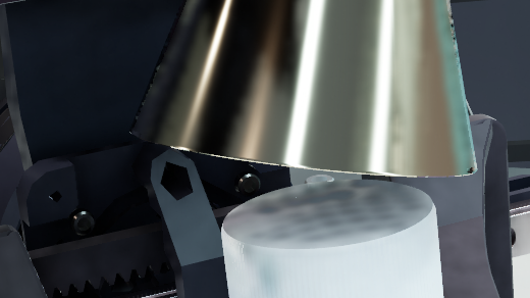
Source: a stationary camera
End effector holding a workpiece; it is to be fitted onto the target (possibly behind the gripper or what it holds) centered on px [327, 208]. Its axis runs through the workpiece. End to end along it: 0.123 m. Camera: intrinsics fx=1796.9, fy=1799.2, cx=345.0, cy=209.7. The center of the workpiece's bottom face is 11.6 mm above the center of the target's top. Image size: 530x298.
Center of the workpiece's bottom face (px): (303, 149)
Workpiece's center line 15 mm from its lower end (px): (315, 50)
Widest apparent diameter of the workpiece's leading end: 349 px
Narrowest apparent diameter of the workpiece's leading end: 35 px
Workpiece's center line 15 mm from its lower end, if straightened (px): (293, 52)
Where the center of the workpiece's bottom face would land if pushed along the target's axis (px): (311, 222)

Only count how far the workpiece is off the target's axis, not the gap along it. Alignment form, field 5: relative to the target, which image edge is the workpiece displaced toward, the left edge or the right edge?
Left edge

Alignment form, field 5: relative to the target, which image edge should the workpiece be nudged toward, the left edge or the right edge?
Right edge

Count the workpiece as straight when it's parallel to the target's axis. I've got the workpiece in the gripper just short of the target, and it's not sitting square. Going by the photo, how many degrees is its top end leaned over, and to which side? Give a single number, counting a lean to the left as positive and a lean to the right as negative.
-12°

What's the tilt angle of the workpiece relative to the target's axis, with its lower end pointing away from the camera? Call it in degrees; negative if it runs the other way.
-11

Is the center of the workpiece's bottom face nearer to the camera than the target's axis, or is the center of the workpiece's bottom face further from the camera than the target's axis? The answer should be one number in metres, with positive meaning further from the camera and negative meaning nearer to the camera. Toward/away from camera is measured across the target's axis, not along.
-0.006

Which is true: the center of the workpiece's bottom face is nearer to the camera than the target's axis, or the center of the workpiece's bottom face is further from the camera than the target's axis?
Nearer
